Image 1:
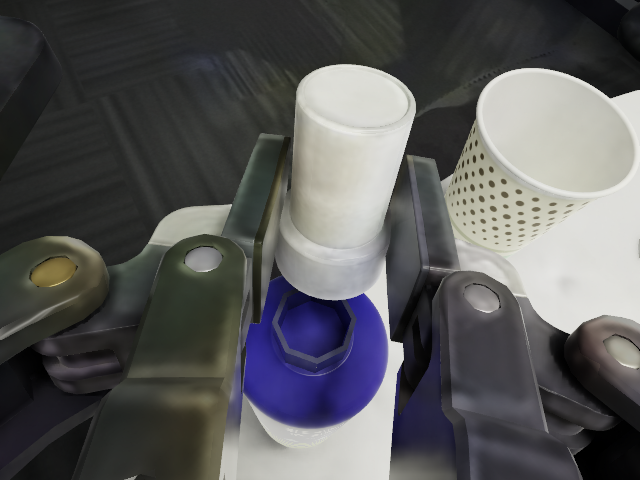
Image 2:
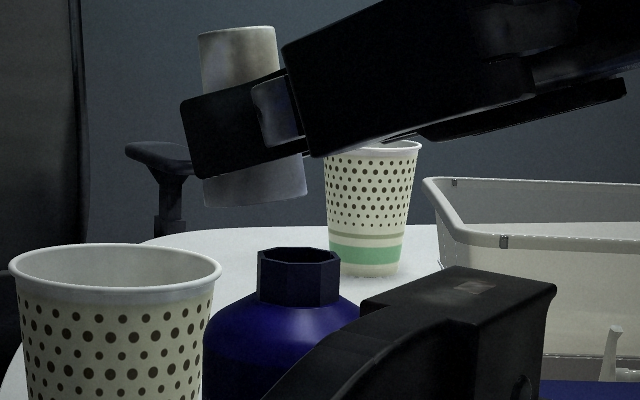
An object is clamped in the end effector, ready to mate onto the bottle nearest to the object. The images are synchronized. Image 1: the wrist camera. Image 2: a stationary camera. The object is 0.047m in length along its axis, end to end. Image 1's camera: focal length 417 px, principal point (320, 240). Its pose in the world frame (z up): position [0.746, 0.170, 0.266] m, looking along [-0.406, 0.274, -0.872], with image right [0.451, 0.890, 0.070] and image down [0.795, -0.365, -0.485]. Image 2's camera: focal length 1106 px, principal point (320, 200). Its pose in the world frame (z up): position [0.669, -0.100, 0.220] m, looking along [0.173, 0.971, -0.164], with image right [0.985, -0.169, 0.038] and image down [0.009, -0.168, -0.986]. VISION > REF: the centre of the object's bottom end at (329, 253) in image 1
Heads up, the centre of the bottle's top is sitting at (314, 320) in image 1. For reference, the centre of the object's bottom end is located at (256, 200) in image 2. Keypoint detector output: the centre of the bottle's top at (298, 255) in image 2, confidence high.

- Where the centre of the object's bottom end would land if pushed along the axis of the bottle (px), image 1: (325, 274)
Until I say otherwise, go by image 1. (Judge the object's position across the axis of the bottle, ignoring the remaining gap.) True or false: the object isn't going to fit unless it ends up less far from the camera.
True
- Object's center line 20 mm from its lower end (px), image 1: (339, 200)
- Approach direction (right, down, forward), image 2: [-0.04, 0.99, 0.16]
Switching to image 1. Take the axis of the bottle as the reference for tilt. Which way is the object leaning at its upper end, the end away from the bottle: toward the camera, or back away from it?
Back away from it
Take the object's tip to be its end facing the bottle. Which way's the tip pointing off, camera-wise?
Toward the camera.
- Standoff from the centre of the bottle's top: 13.5 mm
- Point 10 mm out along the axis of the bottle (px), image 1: (316, 308)
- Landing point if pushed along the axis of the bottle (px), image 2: (254, 247)
